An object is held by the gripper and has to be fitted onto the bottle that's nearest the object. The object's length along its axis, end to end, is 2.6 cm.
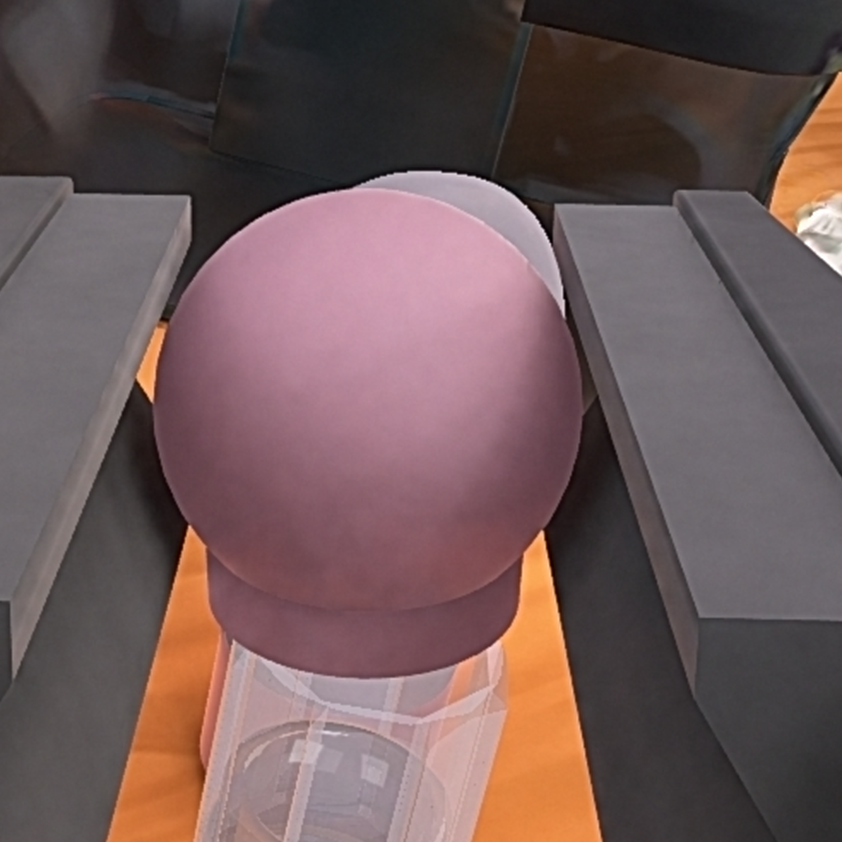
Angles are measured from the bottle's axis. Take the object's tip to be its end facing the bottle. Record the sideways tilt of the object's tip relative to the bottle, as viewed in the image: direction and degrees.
Right, 10°
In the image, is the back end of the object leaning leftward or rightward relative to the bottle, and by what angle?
Leftward, 10°
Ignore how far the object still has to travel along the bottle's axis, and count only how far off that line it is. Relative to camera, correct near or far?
Far
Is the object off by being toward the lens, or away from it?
Toward the lens, 3 mm.
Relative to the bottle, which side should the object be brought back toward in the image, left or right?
Right
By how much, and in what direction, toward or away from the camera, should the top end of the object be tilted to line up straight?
2° toward the camera
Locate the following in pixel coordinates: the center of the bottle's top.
(374, 636)
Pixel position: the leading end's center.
(363, 593)
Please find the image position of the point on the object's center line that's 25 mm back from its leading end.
(371, 211)
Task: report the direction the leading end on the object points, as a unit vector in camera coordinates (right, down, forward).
[-0.02, 0.94, 0.34]
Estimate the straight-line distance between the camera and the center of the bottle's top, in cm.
11.9 cm
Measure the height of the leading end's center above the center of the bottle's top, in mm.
5 mm
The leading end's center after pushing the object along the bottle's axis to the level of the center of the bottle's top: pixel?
(349, 656)
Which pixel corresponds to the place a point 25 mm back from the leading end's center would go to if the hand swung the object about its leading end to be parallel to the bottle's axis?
(447, 228)
